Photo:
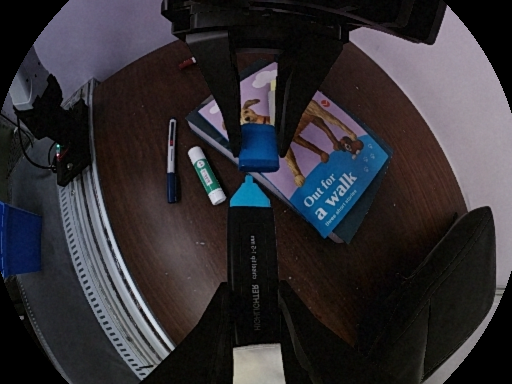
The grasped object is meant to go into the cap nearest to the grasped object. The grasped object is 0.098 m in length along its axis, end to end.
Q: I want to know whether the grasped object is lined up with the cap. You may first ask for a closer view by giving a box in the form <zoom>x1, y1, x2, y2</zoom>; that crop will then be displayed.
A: <zoom>180, 150, 280, 250</zoom>
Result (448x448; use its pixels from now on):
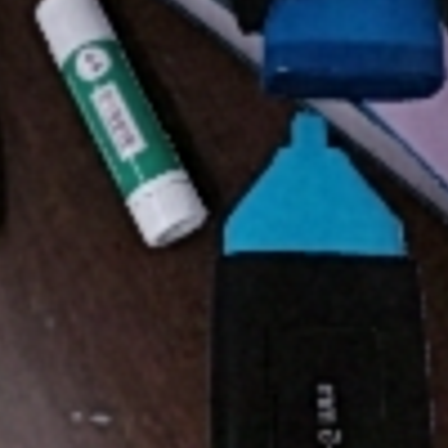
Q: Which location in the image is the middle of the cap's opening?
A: [354, 86]
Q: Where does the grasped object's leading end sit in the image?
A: [309, 114]
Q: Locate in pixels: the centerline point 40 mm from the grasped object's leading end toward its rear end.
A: [318, 382]
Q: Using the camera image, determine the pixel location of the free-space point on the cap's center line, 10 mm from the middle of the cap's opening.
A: [357, 152]
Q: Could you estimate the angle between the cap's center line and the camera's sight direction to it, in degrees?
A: 71°
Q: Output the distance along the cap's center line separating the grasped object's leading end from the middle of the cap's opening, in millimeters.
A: 4.0 mm
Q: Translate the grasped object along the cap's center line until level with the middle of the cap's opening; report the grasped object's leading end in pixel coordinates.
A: [308, 88]
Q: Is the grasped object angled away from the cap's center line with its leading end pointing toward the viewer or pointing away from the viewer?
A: Away
